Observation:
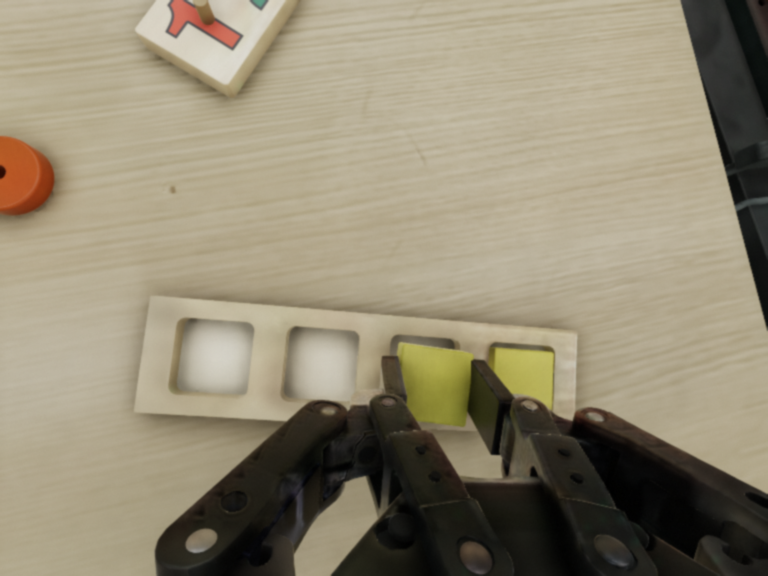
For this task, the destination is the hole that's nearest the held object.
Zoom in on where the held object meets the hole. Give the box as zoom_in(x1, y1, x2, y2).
zoom_in(330, 320, 480, 470)
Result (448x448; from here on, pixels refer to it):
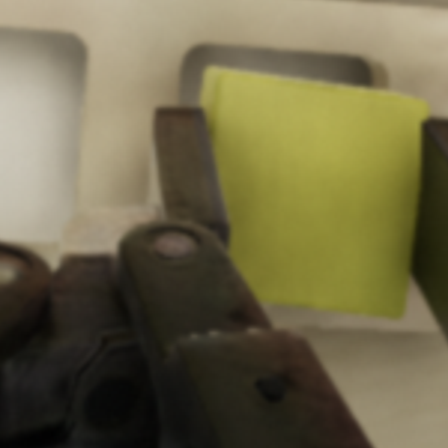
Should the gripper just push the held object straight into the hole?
No. Turn the held object 3° counterclockwise, as seen from its rear end. Then guide it straight in.
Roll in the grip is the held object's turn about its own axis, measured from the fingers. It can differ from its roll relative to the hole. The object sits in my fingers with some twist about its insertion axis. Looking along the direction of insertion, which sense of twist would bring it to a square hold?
Counterclockwise
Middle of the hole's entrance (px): (279, 158)
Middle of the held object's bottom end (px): (288, 178)
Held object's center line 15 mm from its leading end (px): (310, 194)
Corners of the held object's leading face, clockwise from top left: (204, 65), (398, 92), (373, 292), (176, 266)
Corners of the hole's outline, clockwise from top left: (182, 41), (390, 57), (376, 275), (164, 262)
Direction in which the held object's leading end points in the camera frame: [-0.09, 0.09, 0.99]
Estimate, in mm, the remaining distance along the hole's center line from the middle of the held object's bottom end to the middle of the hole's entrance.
Unclear from nearly end-on: probably 7 to 28 mm. A side view would help.
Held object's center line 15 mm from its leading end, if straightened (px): (311, 194)
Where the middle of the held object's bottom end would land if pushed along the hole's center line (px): (269, 165)
